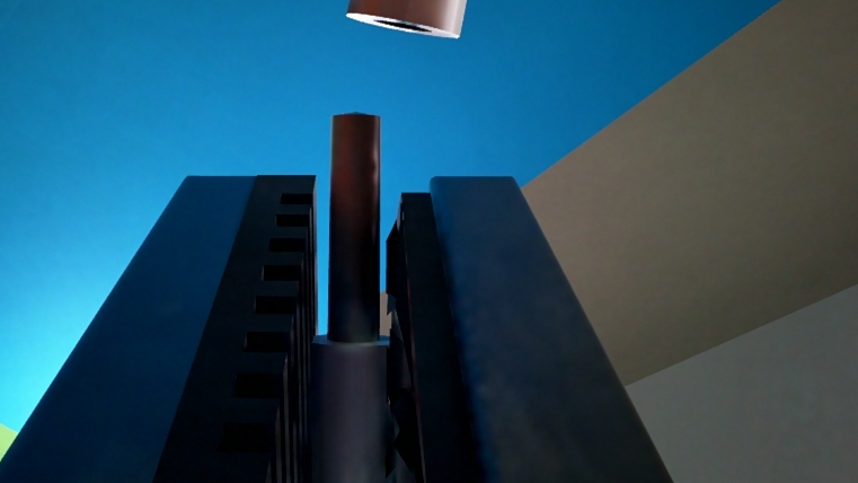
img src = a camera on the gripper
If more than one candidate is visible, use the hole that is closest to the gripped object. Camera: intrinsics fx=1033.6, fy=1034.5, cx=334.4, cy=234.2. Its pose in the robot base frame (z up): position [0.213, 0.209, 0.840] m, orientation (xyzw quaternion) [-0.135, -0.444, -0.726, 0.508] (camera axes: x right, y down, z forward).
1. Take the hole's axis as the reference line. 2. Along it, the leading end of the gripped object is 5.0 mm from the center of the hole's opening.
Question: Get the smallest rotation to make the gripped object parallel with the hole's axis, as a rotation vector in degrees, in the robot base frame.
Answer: [-5, 8, 10]

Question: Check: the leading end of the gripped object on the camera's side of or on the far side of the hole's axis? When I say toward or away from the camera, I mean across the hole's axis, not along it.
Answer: Far side

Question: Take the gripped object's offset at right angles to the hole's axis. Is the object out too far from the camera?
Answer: Yes

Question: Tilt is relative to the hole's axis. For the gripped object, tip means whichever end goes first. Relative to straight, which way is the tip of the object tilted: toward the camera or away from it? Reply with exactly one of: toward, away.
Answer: away

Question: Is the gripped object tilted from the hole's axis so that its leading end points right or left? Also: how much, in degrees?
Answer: Left, 13 deg

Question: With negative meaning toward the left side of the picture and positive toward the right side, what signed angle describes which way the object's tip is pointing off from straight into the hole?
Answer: -13°

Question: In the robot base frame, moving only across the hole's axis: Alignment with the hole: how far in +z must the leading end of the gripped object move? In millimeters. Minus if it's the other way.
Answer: -4
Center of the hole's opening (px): [403, 24]
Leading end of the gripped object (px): [356, 111]
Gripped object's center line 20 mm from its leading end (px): [352, 418]
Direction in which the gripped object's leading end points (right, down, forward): [0.01, -1.00, -0.02]
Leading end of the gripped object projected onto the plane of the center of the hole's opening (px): [374, 35]
